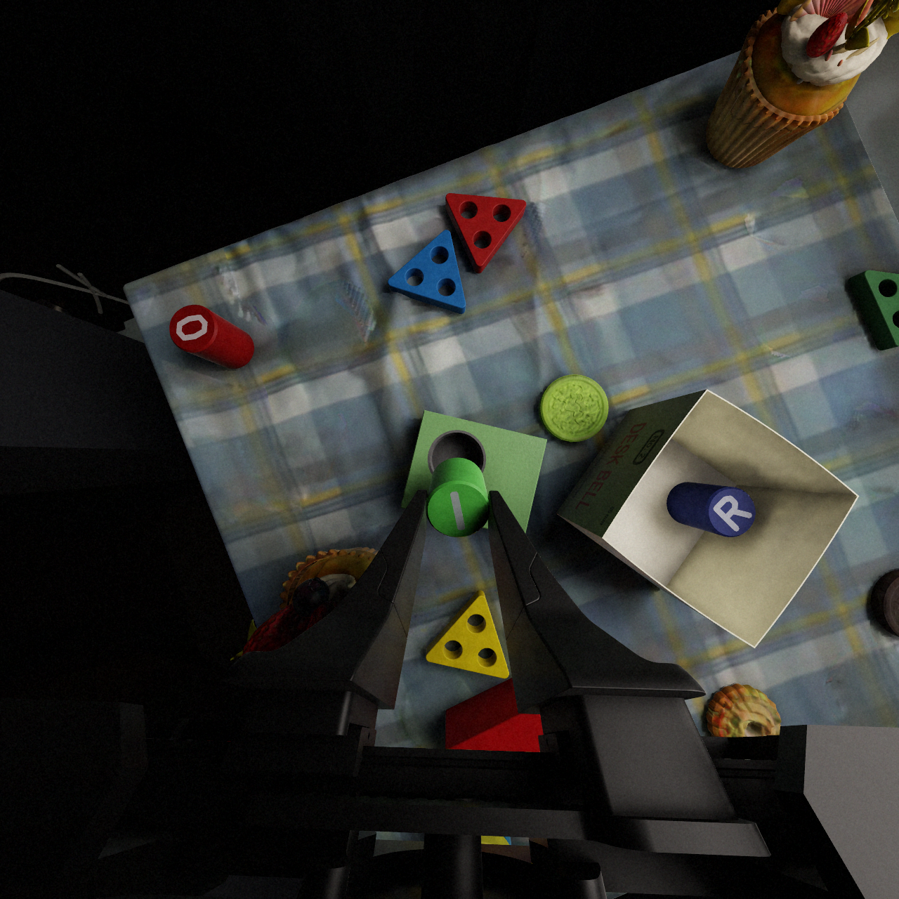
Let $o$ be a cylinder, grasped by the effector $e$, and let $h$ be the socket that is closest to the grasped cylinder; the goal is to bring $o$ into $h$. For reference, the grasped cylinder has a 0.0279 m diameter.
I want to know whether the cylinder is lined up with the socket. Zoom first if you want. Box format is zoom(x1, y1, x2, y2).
zoom(360, 400, 540, 580)
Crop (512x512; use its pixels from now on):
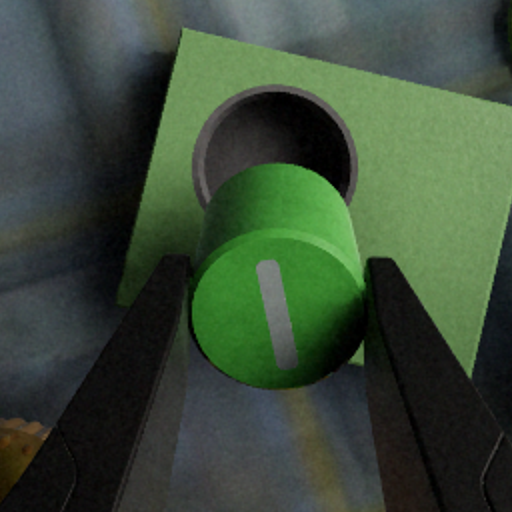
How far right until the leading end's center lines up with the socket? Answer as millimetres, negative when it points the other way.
0.0
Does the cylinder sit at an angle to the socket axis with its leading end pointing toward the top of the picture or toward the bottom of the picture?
up
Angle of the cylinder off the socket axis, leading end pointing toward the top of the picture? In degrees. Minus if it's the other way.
20
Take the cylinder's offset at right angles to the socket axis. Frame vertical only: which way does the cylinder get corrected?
Toward the top
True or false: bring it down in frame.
False
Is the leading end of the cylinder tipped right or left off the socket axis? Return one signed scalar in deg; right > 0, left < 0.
1
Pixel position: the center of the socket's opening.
(274, 167)
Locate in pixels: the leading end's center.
(276, 231)
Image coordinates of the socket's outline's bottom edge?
(274, 244)
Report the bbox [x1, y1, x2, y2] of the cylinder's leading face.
[202, 161, 351, 297]
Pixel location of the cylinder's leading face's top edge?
(276, 161)
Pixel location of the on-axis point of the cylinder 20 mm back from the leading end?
(277, 283)
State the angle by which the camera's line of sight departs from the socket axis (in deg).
1
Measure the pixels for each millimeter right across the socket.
4.8
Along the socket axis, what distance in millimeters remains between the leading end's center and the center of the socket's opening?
Hard to tell when looking along the axis: roughly 5 to 22 mm. A side view would settle it.
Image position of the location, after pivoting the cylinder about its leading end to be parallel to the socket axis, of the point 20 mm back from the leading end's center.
(279, 242)
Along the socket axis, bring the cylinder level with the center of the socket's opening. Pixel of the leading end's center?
(274, 224)
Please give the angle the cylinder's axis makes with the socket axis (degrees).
20
